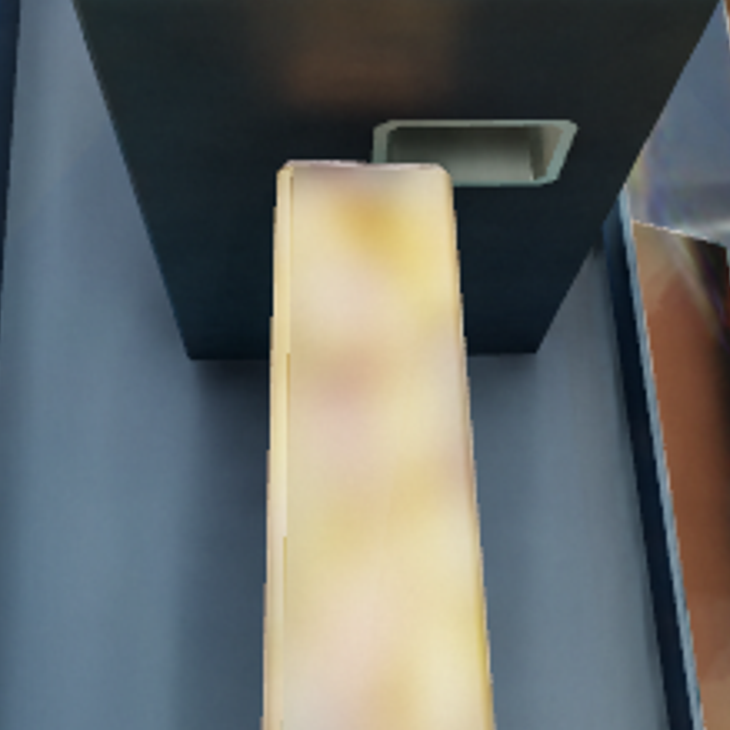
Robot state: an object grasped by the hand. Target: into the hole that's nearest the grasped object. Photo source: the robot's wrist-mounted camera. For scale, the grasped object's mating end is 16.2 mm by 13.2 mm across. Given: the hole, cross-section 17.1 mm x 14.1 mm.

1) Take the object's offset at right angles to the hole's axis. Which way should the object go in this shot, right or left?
It should go right.

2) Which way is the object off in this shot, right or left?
It's off to the left.

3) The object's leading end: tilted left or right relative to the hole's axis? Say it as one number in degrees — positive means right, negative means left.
-0.1

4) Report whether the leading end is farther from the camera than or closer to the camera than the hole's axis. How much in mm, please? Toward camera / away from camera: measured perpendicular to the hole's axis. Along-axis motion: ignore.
closer, 9 mm

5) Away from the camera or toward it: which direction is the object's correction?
Away from the camera.

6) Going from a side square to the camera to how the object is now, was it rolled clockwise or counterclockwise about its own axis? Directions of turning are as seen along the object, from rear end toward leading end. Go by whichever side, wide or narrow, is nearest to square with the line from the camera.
clockwise

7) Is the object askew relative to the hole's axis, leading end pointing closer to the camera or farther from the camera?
farther

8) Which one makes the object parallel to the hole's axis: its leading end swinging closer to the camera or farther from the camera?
closer

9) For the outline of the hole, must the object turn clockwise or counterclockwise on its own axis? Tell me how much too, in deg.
counterclockwise, 3.2 degrees

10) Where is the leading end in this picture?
(360, 191)

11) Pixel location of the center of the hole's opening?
(470, 154)

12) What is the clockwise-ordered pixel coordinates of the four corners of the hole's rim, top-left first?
(388, 126), (564, 124), (543, 180), (382, 182)

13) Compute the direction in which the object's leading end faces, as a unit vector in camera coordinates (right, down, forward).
[-0.03, -0.84, 0.54]

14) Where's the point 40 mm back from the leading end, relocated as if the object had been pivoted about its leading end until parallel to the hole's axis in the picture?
(370, 654)

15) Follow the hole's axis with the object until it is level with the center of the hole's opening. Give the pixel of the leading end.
(358, 123)
